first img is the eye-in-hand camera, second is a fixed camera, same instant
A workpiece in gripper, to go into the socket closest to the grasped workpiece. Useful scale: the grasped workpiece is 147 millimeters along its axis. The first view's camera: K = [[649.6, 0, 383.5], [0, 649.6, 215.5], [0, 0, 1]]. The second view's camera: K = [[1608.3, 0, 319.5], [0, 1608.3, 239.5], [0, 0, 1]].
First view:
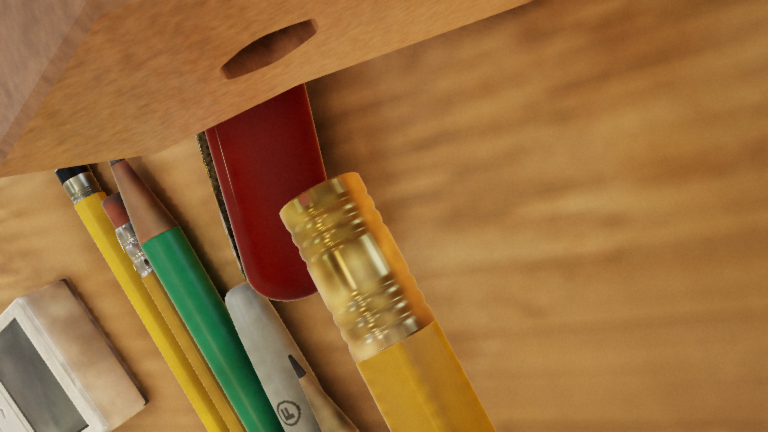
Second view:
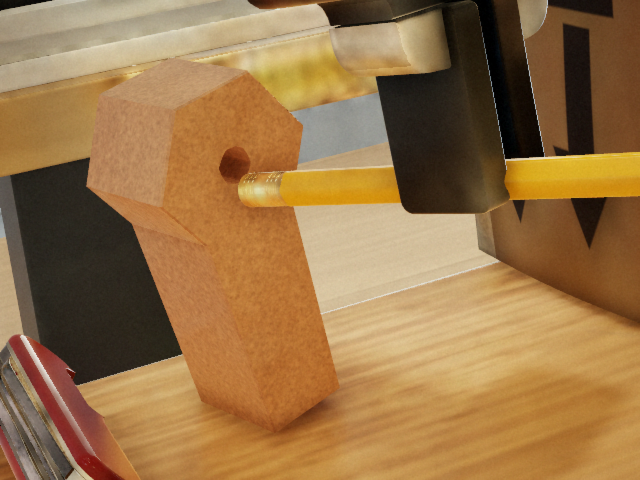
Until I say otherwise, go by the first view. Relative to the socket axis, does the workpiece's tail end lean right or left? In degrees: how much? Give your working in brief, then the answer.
Leading end at (318, 193)
10 mm back along its center line: (375, 302)
If it were straight, that would be at (377, 299)
The difference has a component of 2.1 px left
At about 12.33 px/mm, that's 2.1 / 12.33 = 0.2 mm
Its tail end leans asin(0.2 / 10) = 1° that way, so its leading end points right
Answer: Left, 1°
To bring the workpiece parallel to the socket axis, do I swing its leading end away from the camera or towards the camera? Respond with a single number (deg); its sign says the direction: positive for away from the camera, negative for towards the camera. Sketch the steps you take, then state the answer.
If it were straight, the workpiece would be seen about 89° from end-on
It's seen about 78° from end-on
Its tail end leans 89 - 78 = 11° towards the camera, so its leading end points away from the camera
Answer: -11
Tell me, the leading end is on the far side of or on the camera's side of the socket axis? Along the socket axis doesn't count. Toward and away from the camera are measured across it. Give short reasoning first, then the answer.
The first view: leading end at (318, 193), socket at (269, 50)
The second view: leading end at (250, 189), socket at (234, 165)
Let g be the gap along the axis, d the offset away from the first view's camera, and s the offset to the right in the first view
s ≈ -2.1 mm
In the first view it looks 11.7 mm out along the axis: 0.97 g + 0.23 d = 11.7
In the second view it looks 4.2 mm across the axis (down is positive): 0.98 d + 0.19 s = 4.2
Solving: g = 10.9 mm, d = 4.7 mm
Answer: Far side
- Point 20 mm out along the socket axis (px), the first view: (399, 286)
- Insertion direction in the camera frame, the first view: [-0.48, -0.88, -0.06]
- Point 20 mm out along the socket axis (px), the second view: (292, 179)
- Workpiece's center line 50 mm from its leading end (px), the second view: (422, 182)
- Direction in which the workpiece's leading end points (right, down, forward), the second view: [-0.69, 0.00, 0.73]
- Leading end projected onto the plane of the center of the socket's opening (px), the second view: (220, 181)
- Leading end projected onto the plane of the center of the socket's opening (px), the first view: (252, 75)
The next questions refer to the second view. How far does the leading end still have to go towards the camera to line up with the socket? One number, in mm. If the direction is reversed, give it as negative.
-2.9
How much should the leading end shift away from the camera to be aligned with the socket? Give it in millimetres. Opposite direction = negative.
2.9
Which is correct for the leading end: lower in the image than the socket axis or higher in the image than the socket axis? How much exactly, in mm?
Lower, 4.2 mm
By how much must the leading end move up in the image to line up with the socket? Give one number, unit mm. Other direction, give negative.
4.2
